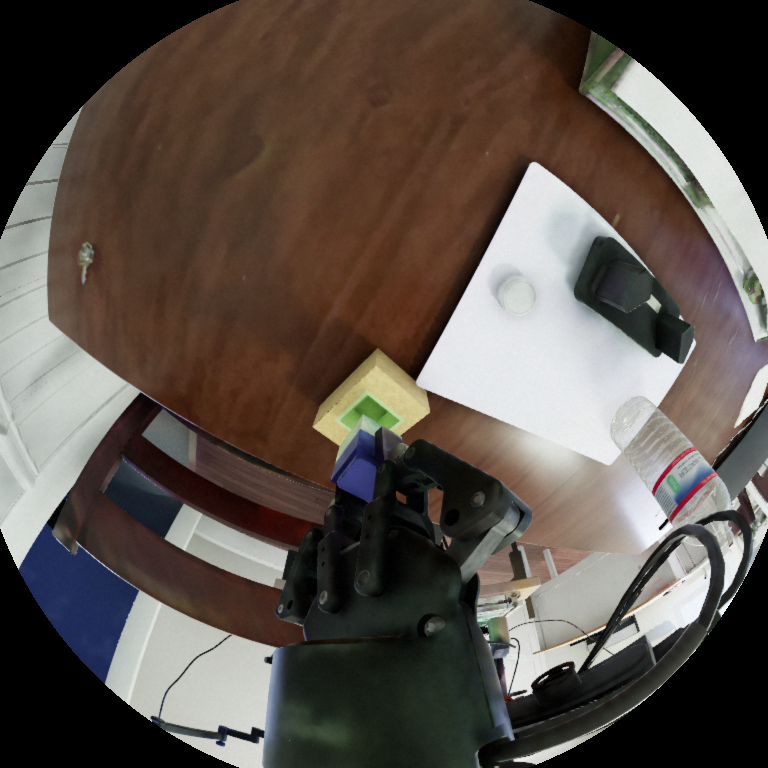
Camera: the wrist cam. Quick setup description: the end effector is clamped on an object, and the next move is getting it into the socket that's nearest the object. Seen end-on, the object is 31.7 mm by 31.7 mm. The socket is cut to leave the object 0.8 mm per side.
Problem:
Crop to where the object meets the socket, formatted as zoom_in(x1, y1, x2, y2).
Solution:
zoom_in(300, 350, 460, 510)
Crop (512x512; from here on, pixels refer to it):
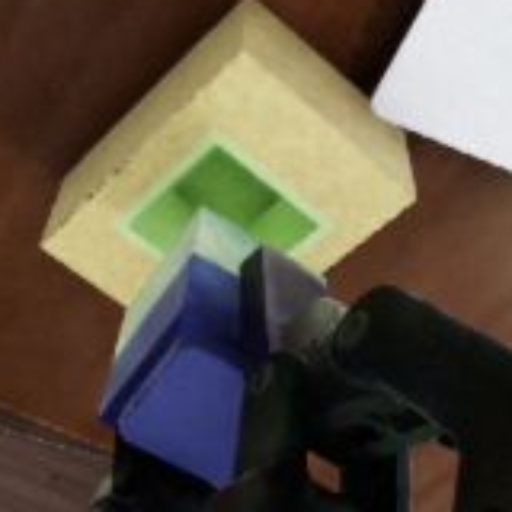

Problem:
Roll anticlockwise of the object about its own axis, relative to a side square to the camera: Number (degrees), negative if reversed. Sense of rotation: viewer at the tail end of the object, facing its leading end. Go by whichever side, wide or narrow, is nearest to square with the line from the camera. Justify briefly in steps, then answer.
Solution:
Across its leading end, its midline runs from (162, 258) to (284, 327)
Square to the camera, that would run from (152, 285) to (296, 300)
So it's rolled about 27° clockwise
Final answer: -27

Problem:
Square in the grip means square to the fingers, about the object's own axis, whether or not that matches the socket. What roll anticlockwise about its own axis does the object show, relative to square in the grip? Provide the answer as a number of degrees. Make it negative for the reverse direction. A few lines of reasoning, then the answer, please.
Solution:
Across its leading end, its midline runs from (162, 258) to (284, 327)
Square in the fingers, that would run from (169, 250) to (277, 334)
So it's rolled about 9° anticlockwise
Final answer: 9

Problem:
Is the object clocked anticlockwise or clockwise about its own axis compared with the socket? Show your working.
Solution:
Across its leading end, its midline runs from (162, 258) to (284, 327)
Matched to the socket, that would run from (169, 249) to (276, 334)
So it's rolled about 10° anticlockwise
Final answer: Anticlockwise

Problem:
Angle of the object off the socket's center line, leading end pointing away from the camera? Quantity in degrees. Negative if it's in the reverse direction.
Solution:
9

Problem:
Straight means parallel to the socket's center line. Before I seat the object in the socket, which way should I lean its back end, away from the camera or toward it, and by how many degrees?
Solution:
Away from the camera, by 9 degrees.
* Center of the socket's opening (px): (222, 226)
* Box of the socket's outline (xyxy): [125, 143, 320, 299]
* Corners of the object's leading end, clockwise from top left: (201, 204), (325, 277), (245, 373), (126, 308)
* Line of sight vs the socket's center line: 37 deg
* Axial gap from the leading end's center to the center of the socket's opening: 24.0 mm
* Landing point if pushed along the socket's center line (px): (231, 227)
